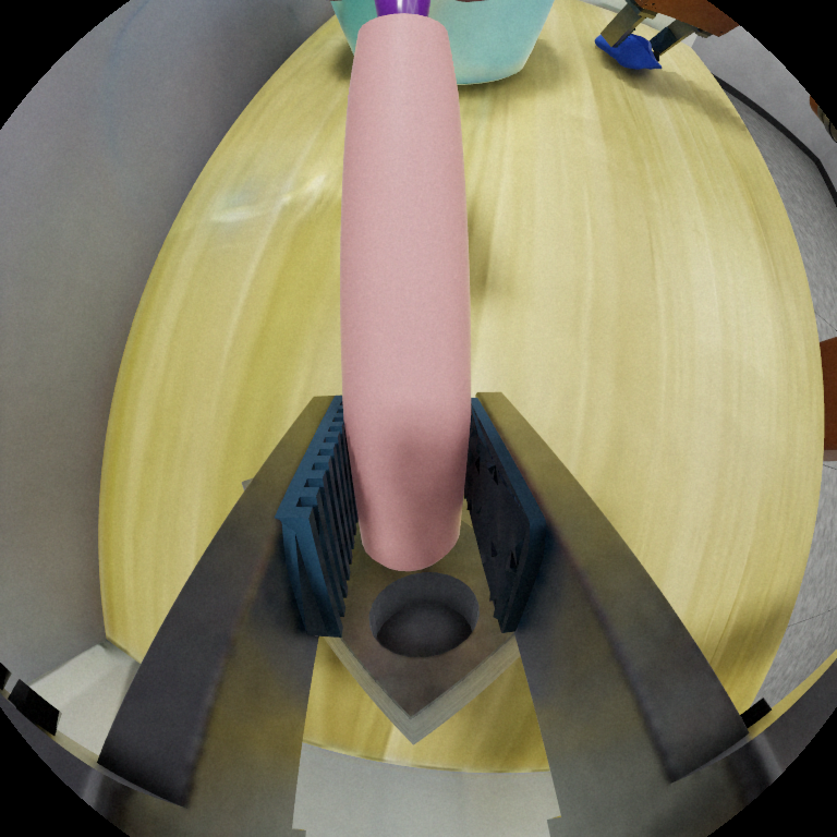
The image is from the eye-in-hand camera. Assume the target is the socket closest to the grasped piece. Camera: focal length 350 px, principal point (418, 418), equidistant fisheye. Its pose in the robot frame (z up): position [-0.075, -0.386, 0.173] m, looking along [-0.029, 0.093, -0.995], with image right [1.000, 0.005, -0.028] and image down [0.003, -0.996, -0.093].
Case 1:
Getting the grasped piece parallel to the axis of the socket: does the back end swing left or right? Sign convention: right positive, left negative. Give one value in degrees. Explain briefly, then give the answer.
Leading end at (411, 541)
50 mm back along its center line: (403, 332)
If it were straight, that would be at (405, 328)
The difference has a component of 2.5 px left
At about 5.83 px/mm, that's 2.5 / 5.83 = 0.4 mm
Its back end leans asin(0.4 / 50) = 0° that way
Answer: 0
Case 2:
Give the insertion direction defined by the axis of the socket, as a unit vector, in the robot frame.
[0.00, -0.87, -0.50]
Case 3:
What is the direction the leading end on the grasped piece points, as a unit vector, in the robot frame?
[0.01, -0.84, -0.55]
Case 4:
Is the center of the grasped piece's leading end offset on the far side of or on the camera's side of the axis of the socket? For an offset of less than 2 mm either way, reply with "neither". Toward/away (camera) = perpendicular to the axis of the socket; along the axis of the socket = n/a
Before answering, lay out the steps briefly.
Leading end at (411, 541), socket at (424, 611)
Gap along the axis ≈ 8.7 mm
Pushed straight in, it lands at (412, 565)
Its miss has a component of 46.7 px away from the camera
Scale that way ≈ 3.16 px/mm
Offset = 46.7 / 3.16 = 14.8 mm
Answer: Far side
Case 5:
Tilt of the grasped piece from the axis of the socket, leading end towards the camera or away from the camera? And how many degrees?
Away, 3 degrees
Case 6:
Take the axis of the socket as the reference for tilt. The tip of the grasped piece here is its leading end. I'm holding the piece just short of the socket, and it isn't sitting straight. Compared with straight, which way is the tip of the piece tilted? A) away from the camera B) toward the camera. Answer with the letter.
A
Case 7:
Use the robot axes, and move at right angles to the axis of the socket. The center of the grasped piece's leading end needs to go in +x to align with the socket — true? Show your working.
Move right ≈ 2.7 mm, along [1.00, 0.02, -0.04]
Move away from the camera ≈ -14.8 mm, along [-0.04, 0.50, -0.86]
x: 2.7 × 1.0 + -14.8 × -0.04 = 3.3 mm
Answer: Yes
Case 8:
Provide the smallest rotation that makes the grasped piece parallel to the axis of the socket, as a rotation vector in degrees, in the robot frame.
[-3, 0, 0]
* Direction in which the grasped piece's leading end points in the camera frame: [0.02, 0.88, 0.47]
